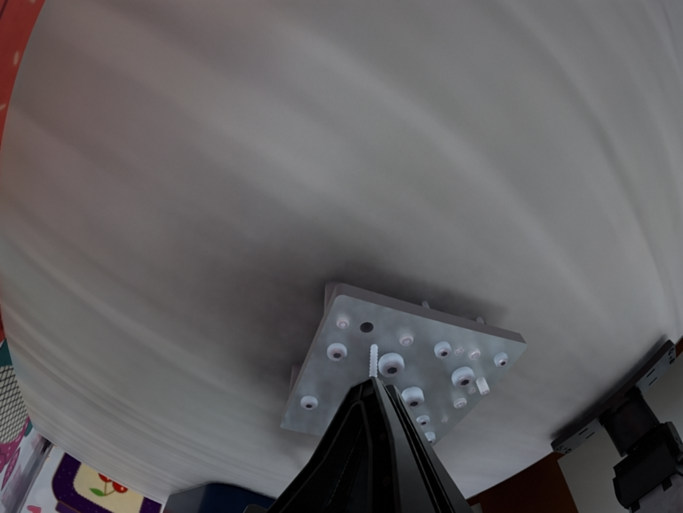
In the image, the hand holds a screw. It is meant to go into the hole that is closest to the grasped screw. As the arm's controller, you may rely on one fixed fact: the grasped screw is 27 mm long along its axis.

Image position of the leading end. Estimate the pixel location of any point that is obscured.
(374, 346)

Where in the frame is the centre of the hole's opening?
(366, 327)

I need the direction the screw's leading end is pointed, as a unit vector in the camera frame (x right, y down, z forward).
[0.10, -0.55, 0.83]

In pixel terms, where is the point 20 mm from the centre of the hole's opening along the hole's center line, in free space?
(370, 360)

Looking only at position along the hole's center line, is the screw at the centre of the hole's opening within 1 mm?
no

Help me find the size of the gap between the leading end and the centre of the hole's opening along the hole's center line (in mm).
5.2 mm

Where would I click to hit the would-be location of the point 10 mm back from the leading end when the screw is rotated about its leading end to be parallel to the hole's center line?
(376, 362)

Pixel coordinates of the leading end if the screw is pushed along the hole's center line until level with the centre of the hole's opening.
(373, 338)

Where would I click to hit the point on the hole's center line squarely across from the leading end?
(367, 335)

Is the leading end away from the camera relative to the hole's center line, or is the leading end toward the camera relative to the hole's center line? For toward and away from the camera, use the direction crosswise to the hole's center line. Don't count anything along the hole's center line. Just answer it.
away

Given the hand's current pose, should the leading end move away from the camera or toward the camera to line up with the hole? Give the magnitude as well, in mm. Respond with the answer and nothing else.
toward, 7.2 mm

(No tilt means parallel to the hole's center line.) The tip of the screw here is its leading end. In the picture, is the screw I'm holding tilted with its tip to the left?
No

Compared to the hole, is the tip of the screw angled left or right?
Right.

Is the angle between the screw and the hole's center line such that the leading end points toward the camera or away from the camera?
toward
